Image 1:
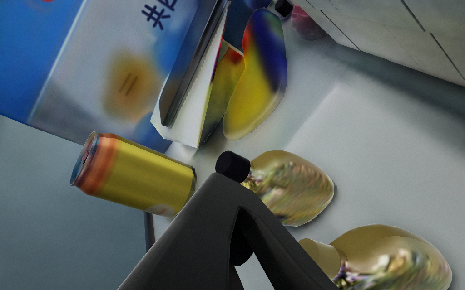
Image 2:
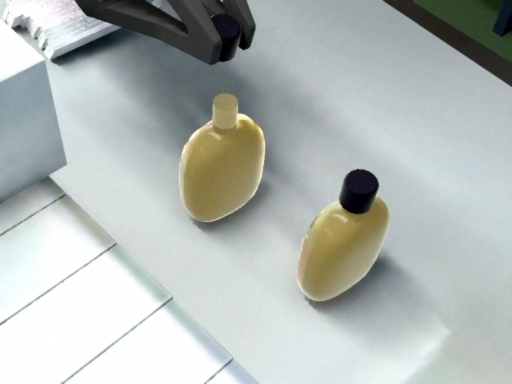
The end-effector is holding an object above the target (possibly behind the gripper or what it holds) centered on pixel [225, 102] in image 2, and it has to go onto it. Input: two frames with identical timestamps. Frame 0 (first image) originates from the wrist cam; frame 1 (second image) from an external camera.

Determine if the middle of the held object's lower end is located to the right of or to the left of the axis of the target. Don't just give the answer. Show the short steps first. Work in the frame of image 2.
Leading end at [219, 49], target at [225, 102]
Gap along the axis ≈ 30.2 mm
Pushed straight on, it lands at [217, 100]
Its miss has a component of 8.5 px left
Scale that way ≈ 2.18 px/mm
Offset = 8.5 / 2.18 = 3.9 mm
So: left

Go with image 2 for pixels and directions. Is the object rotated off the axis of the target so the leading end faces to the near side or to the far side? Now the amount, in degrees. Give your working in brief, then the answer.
Leading end at [219, 49]
10 mm back along its center line: [222, 32]
If it were straight, that would be at [219, 30]
The difference has a component of 1.9 px to the near side
At about 1.55 px/mm, that's 1.9 / 1.55 = 1.2 mm
Its tail end leans asin(1.2 / 10) = 7° that way, so its leading end points to the far side
So: 7° to the far side

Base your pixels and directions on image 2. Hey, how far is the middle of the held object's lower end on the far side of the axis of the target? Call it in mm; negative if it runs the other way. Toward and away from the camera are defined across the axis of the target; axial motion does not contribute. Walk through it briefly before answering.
Image 2: leading end at [219, 49], target at [225, 102]
Image 1: leading end at [244, 238], target at [305, 255]
Let g be the gap along the axis, d the offset away from image 2's camera, and s the offset to the right in image 2
s ≈ -3.9 mm
In image 2 it looks 22.2 mm out along the axis: 0.72 g + 0.7 d + 0.01 s = 22.2
In image 1 it looks 0.1 mm across the axis (down is positive): 0.99 d + 0.17 s = 0.1
Solving: g = 30.1 mm, d = 0.8 mm
So: 0.8
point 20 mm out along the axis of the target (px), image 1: [262, 243]
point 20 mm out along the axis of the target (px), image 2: [227, 69]
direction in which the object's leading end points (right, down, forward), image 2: [-0.18, 0.51, 0.84]
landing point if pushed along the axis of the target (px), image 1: [314, 258]
